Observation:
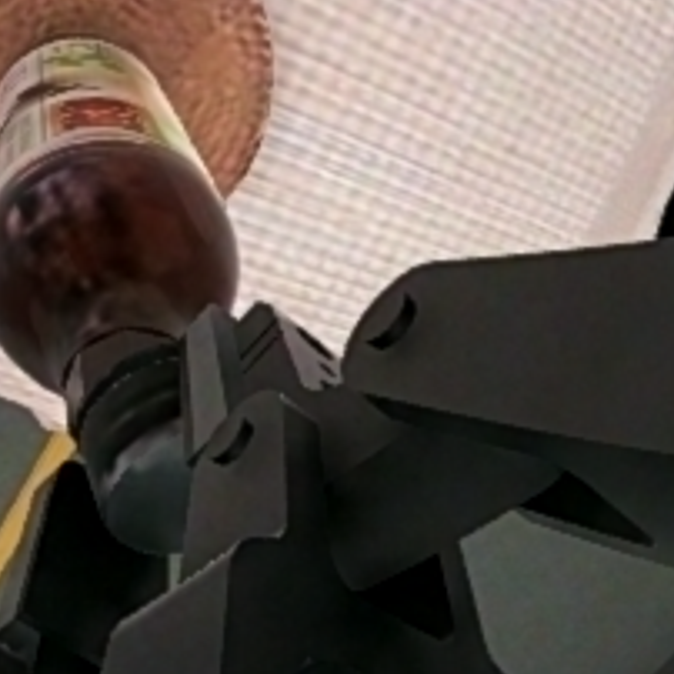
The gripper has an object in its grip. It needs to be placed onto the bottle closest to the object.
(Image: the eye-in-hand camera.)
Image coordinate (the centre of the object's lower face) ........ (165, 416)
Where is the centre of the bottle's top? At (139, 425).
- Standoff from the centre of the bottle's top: 7 mm
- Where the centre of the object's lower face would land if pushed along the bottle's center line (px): (159, 390)
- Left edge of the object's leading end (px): (75, 443)

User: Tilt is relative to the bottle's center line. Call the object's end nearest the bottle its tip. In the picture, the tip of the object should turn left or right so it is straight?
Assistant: right

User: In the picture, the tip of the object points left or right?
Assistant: left
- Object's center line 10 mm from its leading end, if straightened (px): (176, 458)

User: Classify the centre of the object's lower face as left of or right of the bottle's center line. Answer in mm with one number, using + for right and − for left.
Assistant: 5

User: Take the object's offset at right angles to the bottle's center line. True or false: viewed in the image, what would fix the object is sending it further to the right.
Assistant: False

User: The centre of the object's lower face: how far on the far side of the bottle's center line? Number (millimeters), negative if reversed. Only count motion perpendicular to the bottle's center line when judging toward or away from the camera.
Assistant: -7
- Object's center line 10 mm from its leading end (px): (185, 459)
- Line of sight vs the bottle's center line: 41°
